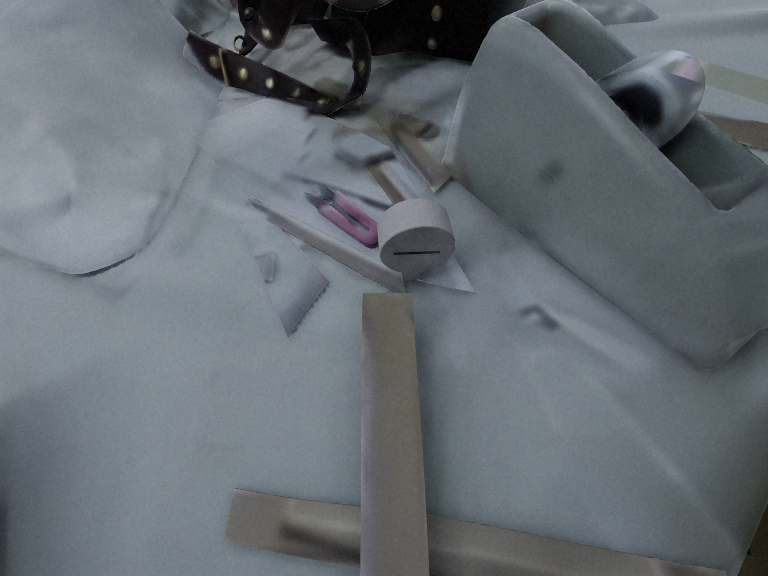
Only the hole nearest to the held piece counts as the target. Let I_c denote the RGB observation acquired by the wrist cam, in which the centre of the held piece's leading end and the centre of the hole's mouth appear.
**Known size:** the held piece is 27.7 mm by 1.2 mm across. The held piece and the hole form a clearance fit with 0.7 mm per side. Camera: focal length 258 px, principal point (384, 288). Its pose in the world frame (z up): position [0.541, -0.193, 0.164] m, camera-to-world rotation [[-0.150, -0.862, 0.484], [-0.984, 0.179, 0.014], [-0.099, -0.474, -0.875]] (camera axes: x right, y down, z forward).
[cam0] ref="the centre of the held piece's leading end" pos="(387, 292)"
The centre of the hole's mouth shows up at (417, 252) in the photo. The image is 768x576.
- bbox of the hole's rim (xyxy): [393, 250, 441, 255]
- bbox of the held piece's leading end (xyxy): [362, 291, 412, 294]

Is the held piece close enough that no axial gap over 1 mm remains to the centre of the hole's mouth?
no
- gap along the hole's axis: 27 mm
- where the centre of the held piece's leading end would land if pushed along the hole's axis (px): (383, 253)
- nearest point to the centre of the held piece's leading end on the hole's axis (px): (424, 291)
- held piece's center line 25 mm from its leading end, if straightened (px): (392, 336)

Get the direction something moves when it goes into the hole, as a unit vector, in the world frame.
[1.00, -0.07, 0.00]

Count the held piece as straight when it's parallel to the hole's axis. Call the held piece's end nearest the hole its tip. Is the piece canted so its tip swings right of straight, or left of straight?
Right

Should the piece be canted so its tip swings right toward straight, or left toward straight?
Left

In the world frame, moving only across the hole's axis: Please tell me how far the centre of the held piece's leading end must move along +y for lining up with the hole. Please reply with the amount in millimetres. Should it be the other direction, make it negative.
-20

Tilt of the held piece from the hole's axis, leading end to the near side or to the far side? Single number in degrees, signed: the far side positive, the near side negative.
-4

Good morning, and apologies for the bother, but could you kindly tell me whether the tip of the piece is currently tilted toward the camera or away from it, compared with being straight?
Toward

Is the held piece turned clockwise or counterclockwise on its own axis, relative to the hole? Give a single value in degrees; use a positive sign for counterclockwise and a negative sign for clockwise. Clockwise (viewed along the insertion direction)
5

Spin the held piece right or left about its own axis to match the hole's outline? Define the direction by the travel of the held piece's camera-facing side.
right

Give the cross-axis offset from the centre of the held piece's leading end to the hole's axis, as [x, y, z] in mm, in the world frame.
[-1.4, -20.1, -3.7]

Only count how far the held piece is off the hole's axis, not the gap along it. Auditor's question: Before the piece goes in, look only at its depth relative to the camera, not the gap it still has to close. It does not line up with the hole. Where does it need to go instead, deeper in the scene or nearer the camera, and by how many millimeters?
Deeper in the scene, 5 mm

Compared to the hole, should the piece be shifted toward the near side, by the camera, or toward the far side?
Toward the far side, 5 mm.
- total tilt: 5 degrees
